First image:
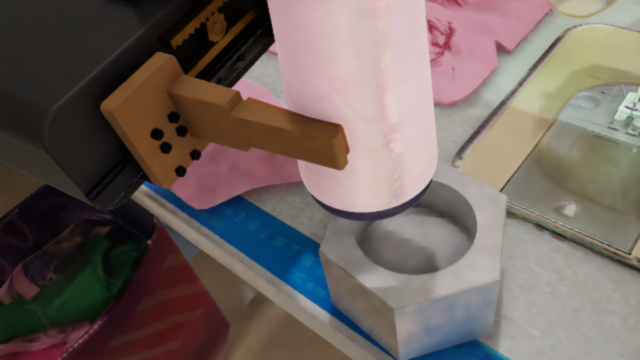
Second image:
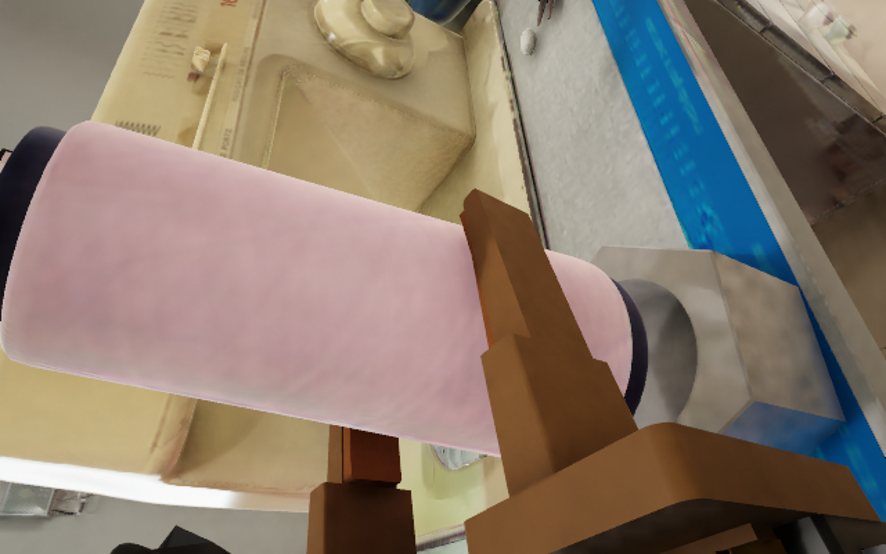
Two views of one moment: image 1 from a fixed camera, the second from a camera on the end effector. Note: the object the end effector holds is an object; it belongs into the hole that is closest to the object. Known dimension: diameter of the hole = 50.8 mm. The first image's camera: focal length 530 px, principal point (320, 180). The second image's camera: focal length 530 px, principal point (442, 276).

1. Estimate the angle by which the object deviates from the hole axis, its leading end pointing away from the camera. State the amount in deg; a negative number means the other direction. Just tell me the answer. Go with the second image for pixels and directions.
0
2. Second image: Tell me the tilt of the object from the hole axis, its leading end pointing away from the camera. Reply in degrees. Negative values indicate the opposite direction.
0
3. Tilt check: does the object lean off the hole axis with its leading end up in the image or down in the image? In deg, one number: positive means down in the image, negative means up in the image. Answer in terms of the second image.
+1
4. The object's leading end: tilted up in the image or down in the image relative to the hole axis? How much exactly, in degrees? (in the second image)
down, 1°
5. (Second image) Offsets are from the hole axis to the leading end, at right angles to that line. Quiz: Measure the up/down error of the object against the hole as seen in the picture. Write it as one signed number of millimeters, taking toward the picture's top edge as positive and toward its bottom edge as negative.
-4 mm
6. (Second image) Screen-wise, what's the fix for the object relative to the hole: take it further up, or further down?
Take it further up on the screen.
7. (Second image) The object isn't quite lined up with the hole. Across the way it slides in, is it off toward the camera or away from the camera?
toward
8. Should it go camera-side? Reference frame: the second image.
No.
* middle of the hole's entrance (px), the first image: (413, 222)
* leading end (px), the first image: (369, 172)
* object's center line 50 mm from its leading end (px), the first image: (353, 60)
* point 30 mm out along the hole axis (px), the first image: (411, 173)
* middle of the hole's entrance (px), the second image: (621, 359)
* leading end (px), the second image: (571, 362)
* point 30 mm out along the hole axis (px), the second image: (546, 341)
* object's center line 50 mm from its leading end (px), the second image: (392, 320)
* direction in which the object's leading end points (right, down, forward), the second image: [0.85, 0.25, 0.47]
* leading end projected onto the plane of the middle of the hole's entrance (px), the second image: (659, 382)
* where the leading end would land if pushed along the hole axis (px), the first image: (376, 227)
